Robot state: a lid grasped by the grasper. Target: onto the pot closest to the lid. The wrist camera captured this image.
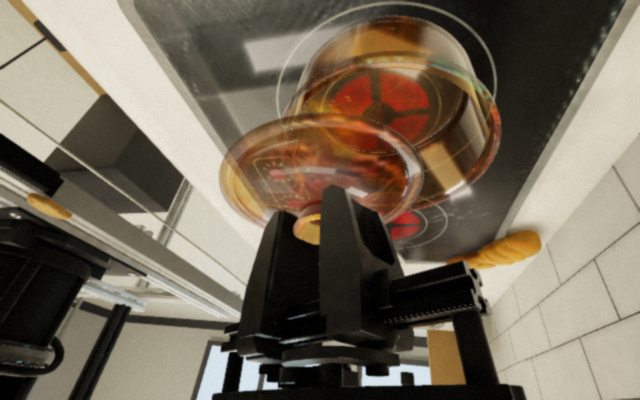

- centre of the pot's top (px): [381, 155]
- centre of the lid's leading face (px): [321, 190]
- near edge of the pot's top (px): [399, 58]
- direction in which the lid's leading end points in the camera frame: [-0.01, -0.83, 0.56]
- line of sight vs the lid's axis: 54.2°
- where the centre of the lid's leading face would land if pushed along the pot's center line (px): [324, 164]
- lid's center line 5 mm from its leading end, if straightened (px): [319, 199]

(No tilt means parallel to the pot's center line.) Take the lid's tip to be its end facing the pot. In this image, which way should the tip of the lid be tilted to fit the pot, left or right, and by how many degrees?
Right, 7.3 degrees

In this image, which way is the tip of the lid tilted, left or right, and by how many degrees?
Left, 7.3 degrees

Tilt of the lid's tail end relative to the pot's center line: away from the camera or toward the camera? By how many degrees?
0.6° away

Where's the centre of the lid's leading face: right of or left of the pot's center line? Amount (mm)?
24.3 mm left

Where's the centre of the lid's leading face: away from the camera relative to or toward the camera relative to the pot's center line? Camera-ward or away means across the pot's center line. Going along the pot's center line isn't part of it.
away

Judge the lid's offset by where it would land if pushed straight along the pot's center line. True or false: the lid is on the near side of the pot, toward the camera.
False
